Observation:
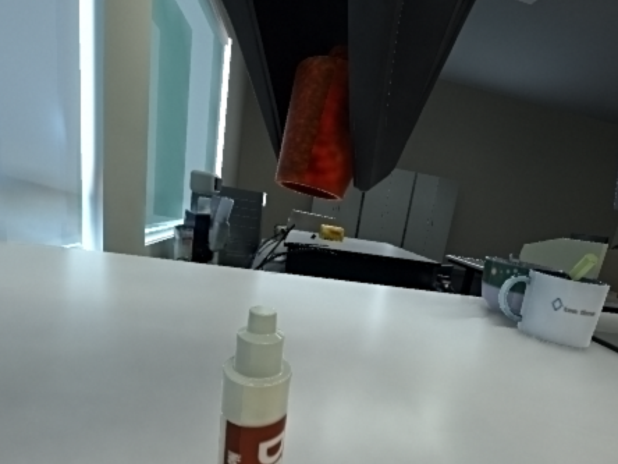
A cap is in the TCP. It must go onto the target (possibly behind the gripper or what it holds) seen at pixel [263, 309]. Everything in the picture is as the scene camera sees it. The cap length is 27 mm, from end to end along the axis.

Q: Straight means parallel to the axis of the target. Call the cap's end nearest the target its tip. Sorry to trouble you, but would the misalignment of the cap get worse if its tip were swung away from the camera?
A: No

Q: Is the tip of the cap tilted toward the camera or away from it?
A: toward

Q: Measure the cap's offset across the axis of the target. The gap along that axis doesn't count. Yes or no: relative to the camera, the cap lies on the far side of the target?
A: No

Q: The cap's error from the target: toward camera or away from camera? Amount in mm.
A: Toward camera, 7 mm.

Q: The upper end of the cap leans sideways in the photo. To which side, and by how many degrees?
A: Right, 6°

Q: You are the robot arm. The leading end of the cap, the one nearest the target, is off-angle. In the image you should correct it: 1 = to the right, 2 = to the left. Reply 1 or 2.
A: 1

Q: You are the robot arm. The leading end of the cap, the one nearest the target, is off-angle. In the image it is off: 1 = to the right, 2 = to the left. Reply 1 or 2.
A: 2

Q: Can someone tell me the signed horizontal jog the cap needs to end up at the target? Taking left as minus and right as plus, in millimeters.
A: -7 mm

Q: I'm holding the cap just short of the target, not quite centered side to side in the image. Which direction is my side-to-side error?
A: Rightward.

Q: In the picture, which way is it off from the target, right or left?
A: right
